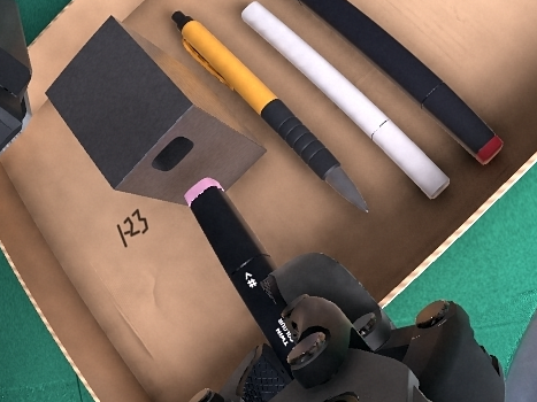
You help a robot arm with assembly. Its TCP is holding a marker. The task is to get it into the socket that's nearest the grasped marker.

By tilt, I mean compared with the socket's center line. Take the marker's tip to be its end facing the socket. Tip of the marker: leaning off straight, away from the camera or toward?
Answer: Away

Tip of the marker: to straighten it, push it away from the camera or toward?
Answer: Toward

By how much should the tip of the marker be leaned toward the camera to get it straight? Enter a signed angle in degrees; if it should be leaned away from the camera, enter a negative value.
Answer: 4°

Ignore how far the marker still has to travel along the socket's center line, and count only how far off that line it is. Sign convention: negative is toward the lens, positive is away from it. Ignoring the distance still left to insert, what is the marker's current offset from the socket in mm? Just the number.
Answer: 13.6

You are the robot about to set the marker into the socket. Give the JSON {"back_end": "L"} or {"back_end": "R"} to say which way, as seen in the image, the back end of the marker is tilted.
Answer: {"back_end": "L"}

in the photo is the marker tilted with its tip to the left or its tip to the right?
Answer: right
